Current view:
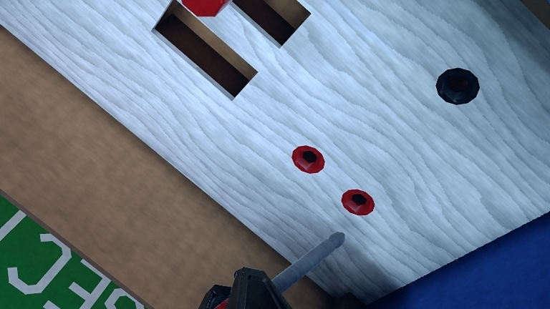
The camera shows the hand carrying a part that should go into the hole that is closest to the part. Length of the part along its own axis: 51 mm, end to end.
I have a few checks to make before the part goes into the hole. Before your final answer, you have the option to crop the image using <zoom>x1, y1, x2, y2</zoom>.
<zoom>220, 129, 400, 309</zoom>
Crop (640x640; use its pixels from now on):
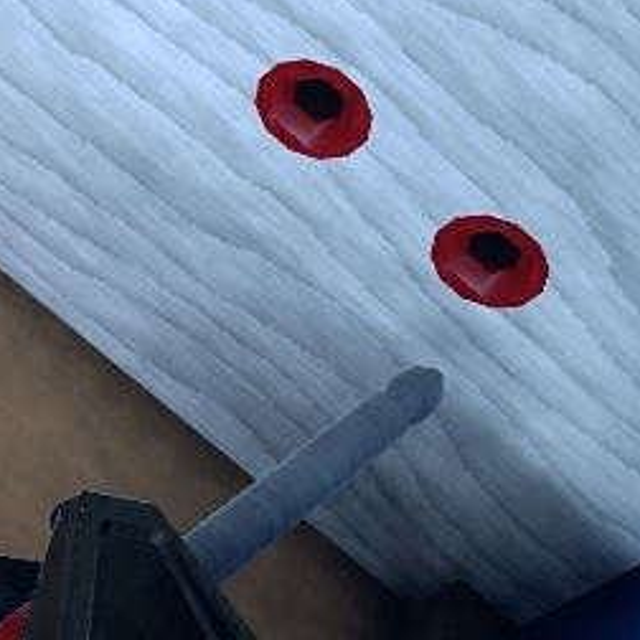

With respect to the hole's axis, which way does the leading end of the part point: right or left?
Right

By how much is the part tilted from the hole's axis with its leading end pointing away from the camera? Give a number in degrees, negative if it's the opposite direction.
12
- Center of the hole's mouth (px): (489, 262)
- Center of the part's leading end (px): (436, 376)
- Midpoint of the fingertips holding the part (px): (50, 533)
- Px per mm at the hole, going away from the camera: 8.7
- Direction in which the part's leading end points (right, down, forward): [0.57, -0.27, 0.77]
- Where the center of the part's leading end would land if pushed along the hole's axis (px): (483, 253)
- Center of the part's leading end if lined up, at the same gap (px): (443, 386)
